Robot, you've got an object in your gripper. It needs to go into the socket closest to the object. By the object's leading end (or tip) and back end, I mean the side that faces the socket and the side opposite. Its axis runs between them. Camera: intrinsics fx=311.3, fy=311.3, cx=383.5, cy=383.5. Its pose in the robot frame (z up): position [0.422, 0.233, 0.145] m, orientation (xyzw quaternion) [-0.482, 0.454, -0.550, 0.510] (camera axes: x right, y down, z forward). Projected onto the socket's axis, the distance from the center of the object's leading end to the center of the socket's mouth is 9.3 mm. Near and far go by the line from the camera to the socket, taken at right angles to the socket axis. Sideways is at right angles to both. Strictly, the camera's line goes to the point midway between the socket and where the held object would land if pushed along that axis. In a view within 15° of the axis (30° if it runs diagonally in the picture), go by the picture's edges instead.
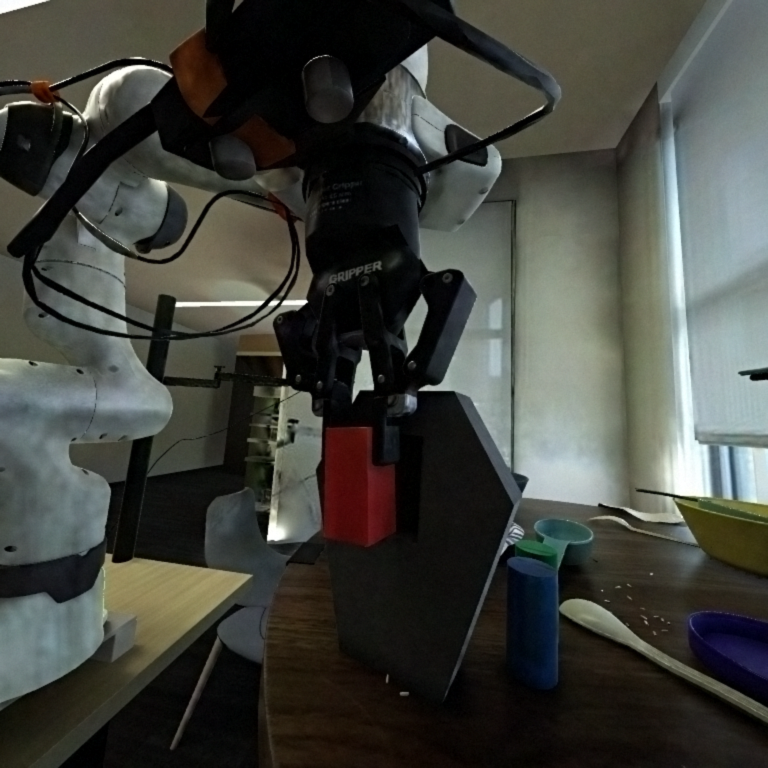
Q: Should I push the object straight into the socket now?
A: Not yet. Turn the object 5° clockwise, as seen from its back end. Move the object 7.7 mm toward the bottom of the picture and 8.6 mm to the near side. Then guide it straight in.
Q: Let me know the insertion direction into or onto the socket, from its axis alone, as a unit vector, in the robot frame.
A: [0.85, -0.52, 0.00]
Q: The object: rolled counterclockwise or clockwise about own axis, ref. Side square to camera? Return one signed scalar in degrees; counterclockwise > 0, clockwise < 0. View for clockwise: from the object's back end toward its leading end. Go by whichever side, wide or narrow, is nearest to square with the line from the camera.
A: -14
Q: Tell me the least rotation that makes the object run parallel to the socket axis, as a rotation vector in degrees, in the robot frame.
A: [1, 1, 1]
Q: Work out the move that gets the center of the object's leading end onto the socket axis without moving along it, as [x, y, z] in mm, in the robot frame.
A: [-5.6, -9.2, -4.3]
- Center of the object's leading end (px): (374, 476)
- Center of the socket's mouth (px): (396, 484)
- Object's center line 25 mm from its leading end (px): (349, 482)
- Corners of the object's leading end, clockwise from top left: (355, 427), (394, 426), (396, 531), (355, 524)
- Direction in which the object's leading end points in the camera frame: [0.52, 0.12, 0.84]
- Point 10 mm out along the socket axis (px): (388, 486)
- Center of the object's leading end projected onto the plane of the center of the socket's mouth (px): (382, 474)
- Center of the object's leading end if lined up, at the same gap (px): (389, 486)
